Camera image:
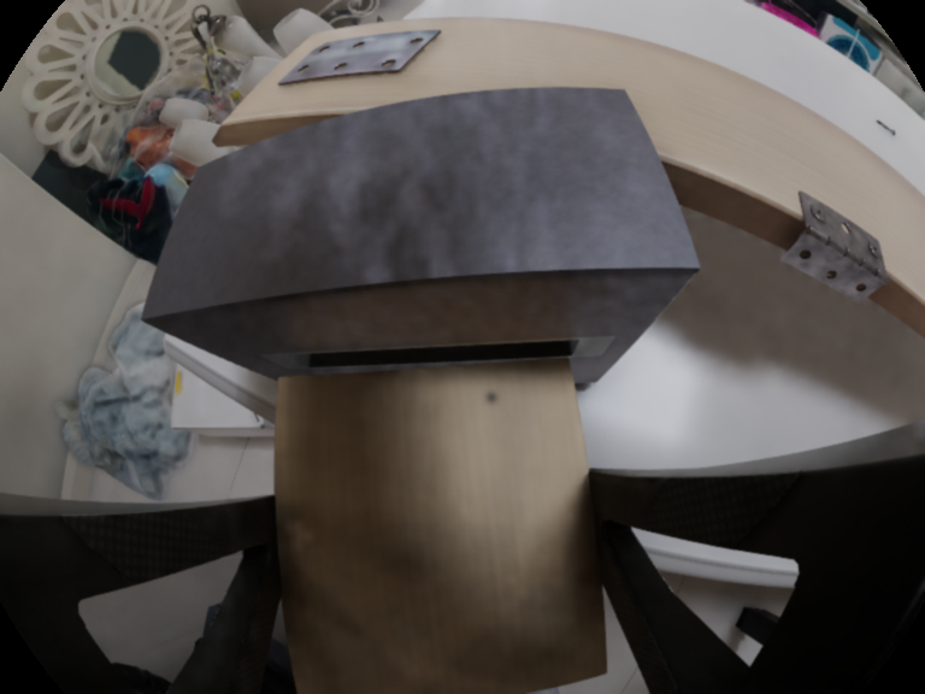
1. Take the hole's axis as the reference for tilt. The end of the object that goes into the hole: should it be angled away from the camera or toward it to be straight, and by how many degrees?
Toward the camera, 6.0°

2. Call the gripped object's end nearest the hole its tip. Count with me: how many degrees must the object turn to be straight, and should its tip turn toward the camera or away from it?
6.0 degrees, toward the camera.

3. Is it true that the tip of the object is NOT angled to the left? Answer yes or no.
no

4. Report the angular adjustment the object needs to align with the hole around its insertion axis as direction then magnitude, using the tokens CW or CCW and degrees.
CCW 10.7
